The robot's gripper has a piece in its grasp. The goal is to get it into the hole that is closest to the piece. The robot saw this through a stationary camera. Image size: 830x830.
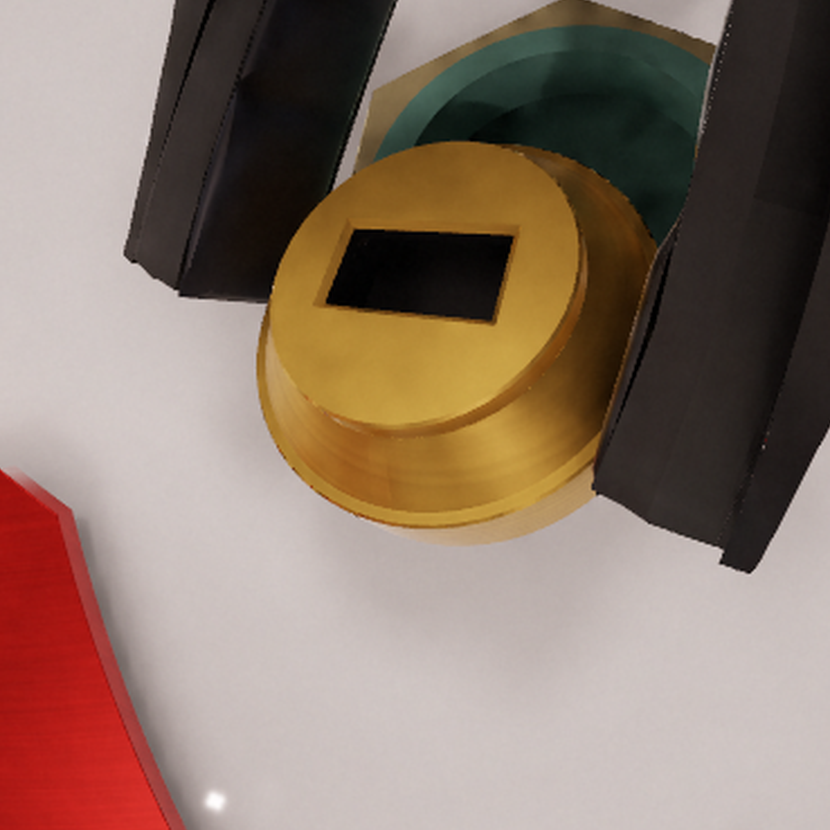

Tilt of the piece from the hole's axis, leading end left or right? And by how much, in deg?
0°

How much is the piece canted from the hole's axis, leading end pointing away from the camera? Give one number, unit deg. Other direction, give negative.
-8

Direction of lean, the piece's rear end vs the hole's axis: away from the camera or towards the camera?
away

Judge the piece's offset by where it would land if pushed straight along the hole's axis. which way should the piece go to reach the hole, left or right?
right

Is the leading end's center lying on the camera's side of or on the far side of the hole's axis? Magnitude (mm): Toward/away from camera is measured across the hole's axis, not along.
20.1 mm to the camera's side

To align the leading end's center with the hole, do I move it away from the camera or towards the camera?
away

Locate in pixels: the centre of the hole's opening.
(559, 175)

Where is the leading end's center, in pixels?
(470, 349)

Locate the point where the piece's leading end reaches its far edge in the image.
(423, 210)

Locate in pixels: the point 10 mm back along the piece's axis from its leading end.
(440, 304)

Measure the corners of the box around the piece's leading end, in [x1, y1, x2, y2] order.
[298, 191, 670, 546]

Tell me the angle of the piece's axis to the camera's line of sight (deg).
31

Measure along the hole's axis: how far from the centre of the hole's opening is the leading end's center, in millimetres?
6.6 mm

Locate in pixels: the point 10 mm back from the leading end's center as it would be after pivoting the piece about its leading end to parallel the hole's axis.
(444, 316)

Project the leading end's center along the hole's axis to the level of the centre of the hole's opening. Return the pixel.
(485, 366)

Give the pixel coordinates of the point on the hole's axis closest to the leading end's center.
(551, 147)
